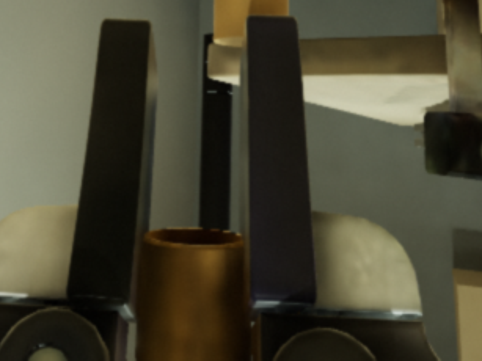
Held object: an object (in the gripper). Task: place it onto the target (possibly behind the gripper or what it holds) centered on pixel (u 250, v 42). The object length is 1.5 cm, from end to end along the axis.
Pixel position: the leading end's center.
(195, 236)

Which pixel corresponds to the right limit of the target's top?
(288, 43)

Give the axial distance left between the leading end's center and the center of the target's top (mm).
27.8

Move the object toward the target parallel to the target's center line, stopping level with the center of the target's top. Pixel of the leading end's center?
(201, 36)

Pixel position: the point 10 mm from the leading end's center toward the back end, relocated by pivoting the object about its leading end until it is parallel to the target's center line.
(192, 315)

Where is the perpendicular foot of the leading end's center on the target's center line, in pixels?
(248, 233)

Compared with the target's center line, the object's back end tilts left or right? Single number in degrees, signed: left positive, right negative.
-1

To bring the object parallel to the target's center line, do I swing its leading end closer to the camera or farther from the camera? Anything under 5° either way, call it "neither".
neither

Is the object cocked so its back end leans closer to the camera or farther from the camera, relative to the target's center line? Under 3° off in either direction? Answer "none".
none
